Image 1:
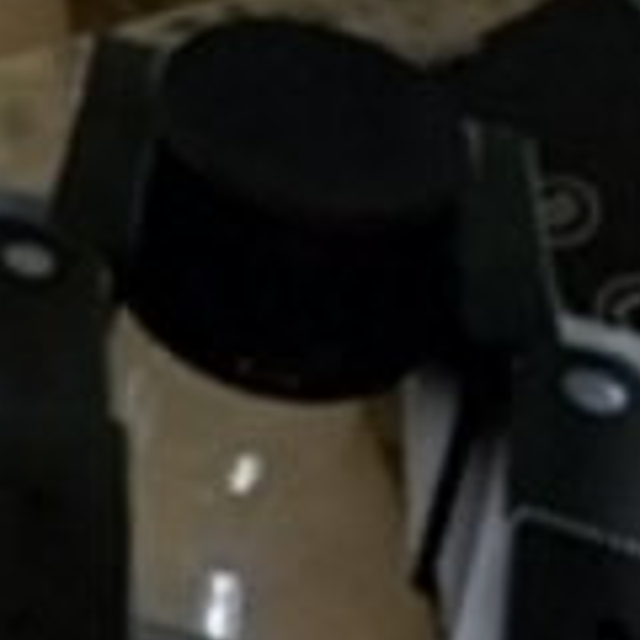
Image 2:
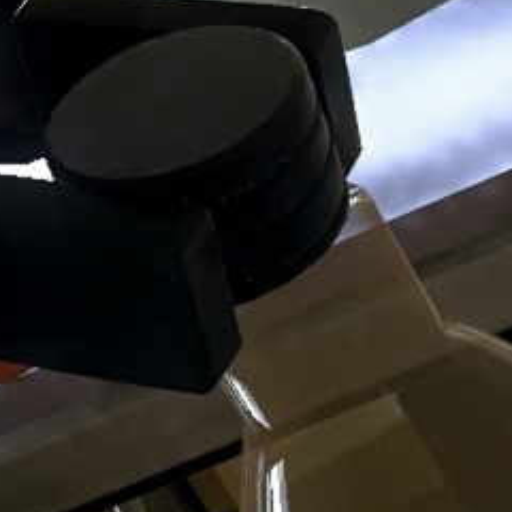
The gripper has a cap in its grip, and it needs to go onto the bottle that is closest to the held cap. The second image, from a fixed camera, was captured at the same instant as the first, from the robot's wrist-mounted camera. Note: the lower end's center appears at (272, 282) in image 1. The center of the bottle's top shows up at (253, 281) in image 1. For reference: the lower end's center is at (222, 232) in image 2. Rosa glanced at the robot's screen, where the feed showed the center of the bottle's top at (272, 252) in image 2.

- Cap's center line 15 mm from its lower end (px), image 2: (179, 123)
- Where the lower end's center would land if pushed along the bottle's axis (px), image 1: (262, 317)
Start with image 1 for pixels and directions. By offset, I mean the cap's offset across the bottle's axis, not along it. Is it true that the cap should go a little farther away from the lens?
Yes
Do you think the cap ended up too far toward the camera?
Yes
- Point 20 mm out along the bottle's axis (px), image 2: (186, 109)
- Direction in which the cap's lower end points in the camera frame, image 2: [0.27, 0.80, 0.54]
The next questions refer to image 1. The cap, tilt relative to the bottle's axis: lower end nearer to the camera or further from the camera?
Nearer
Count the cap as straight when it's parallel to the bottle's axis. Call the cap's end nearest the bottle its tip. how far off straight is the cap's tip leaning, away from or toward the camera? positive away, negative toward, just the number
-12°
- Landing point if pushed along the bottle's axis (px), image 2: (241, 264)
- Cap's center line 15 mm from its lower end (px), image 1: (308, 138)
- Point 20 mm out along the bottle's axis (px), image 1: (295, 123)
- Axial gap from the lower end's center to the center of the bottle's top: 4.6 mm
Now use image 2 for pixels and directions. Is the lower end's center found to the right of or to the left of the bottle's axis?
Left
